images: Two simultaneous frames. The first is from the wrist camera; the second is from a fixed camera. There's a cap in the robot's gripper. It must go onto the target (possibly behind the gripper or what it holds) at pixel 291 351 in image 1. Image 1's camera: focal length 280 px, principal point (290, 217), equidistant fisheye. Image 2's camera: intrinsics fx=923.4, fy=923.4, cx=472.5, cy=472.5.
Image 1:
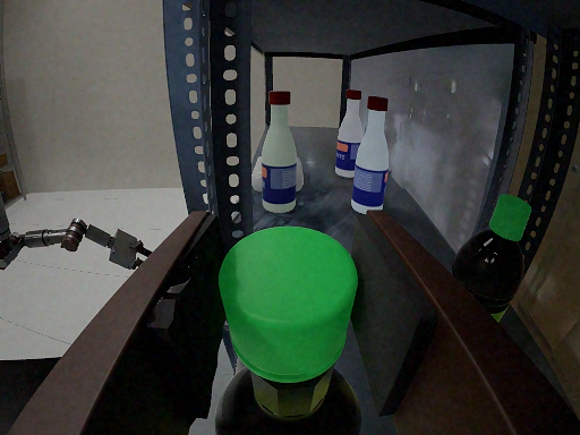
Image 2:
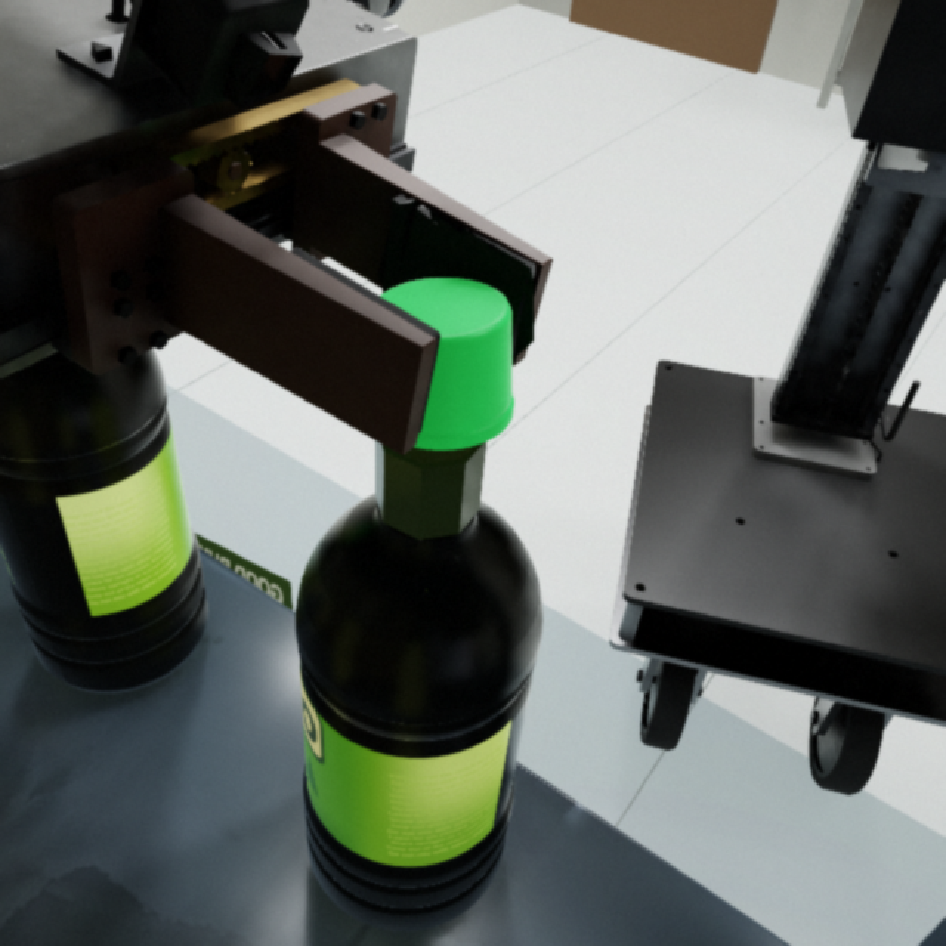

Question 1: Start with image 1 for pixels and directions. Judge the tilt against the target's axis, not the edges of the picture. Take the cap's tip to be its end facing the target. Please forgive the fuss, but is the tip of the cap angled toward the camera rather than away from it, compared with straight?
No

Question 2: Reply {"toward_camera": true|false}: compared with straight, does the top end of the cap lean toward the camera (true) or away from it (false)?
{"toward_camera": true}

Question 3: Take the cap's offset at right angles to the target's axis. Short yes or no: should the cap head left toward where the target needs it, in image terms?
No

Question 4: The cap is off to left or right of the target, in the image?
Left

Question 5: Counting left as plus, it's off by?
0.9 mm

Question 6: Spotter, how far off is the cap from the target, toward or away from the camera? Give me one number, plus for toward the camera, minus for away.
-2.3 mm

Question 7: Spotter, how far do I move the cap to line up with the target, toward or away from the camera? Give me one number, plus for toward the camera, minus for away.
+2.3 mm
